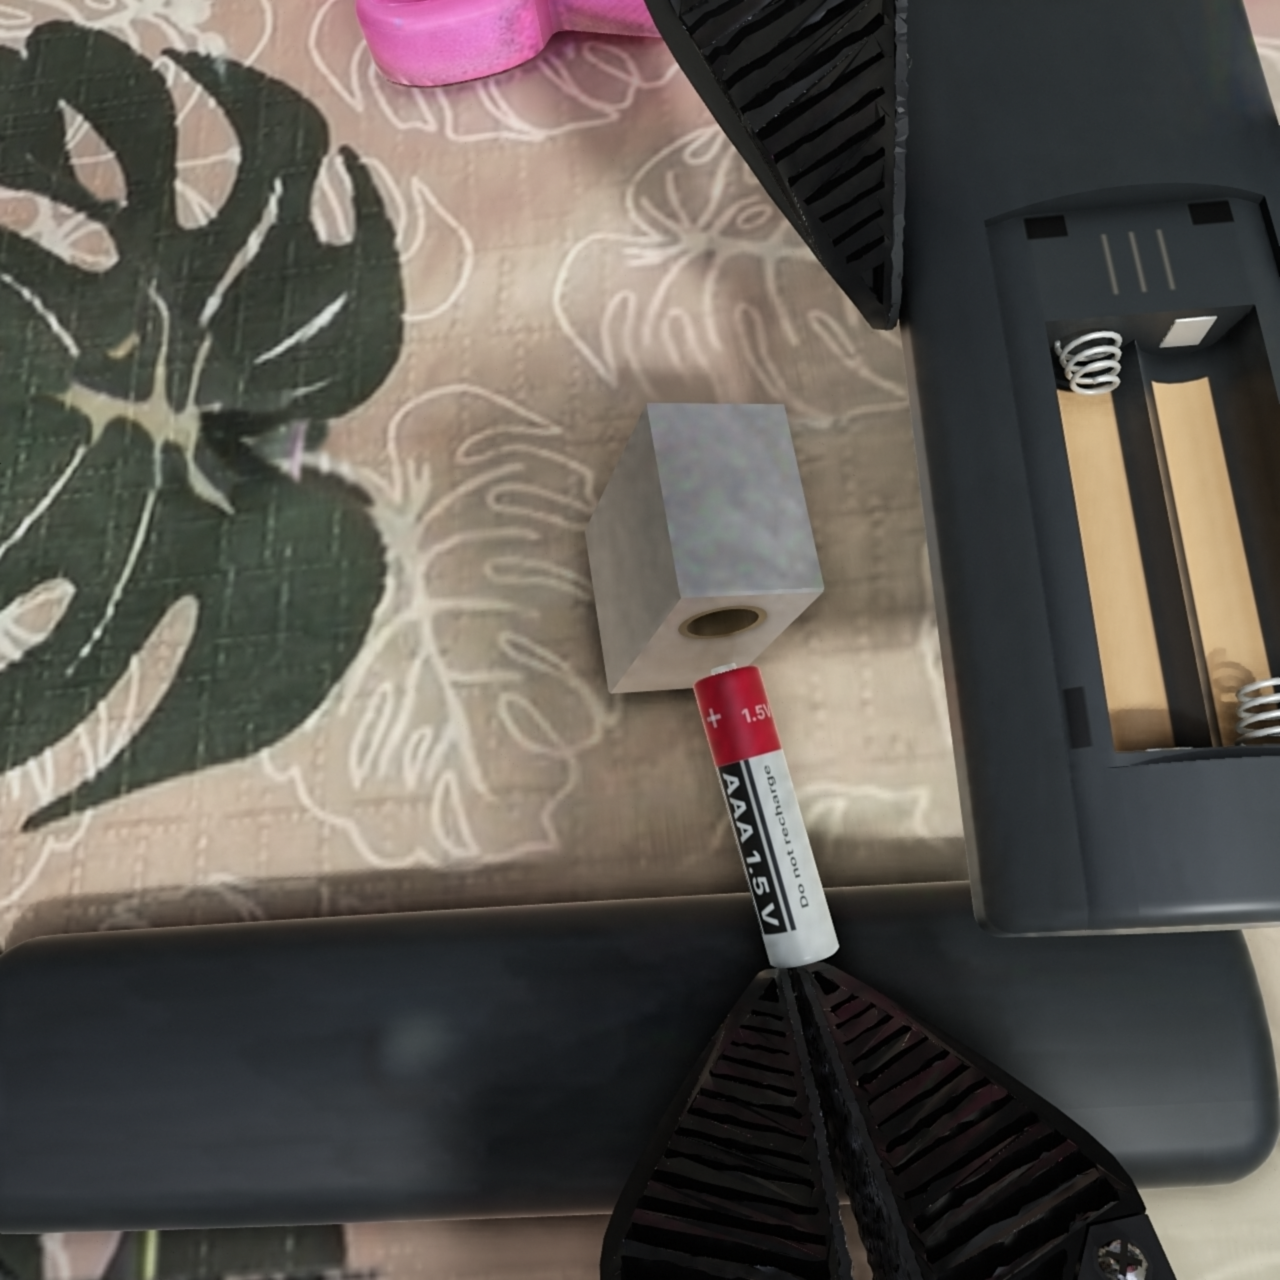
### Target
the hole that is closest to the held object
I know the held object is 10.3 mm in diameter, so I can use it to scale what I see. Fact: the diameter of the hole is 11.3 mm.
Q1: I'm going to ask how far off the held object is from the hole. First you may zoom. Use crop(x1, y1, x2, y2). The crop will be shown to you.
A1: crop(420, 490, 870, 940)
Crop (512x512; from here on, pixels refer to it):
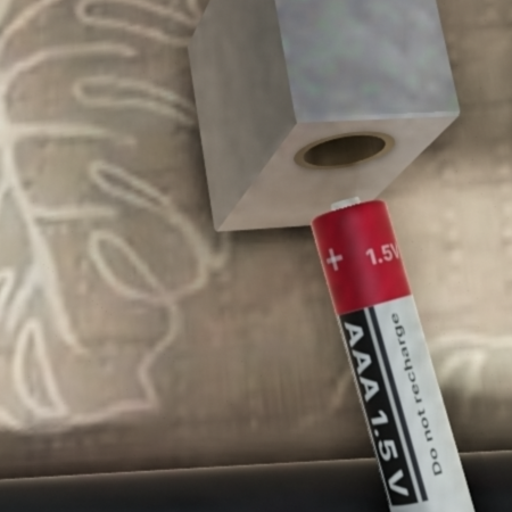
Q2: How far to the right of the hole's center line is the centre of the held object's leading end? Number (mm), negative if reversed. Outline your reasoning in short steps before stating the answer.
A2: Leading end at (344, 200), hole at (344, 151)
Gap along the axis ≈ 8.1 mm
Pushed straight in, it lands at (334, 143)
Its miss has a component of 8.6 px to the left
Scale that way ≈ 7.42 px/mm
Offset = 8.6 / 7.42 = 1.2 mm
Final answer: -1.2
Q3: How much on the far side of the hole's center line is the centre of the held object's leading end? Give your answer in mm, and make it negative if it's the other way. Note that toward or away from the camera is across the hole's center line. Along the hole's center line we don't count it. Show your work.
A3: Leading end at (344, 200), hole at (344, 151)
Gap along the axis ≈ 8.1 mm
Pushed straight in, it lands at (334, 143)
Its miss has a component of 8.9 px nearer to the camera
Scale that way ≈ 2.46 px/mm
Offset = 8.9 / 2.46 = 3.6 mm
Final answer: -3.6
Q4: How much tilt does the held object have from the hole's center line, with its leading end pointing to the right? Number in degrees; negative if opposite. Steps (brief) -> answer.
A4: Leading end at (344, 200)
30 mm back along its center line: (407, 423)
If it were straight, that would be at (386, 428)
The difference has a component of 22.0 px to the right
At about 7.91 px/mm, that's 22.0 / 7.91 = 2.8 mm
Its tail end leans asin(2.8 / 30) = 5° that way, so its leading end points to the left
Final answer: -5
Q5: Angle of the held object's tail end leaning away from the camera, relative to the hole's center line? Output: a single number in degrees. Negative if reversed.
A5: 13
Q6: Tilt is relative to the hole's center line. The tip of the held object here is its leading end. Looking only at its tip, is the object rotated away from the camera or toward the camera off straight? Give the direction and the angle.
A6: Toward the camera, 13°
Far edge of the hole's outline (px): (346, 164)
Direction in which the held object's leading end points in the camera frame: [-0.26, -0.96, 0.11]
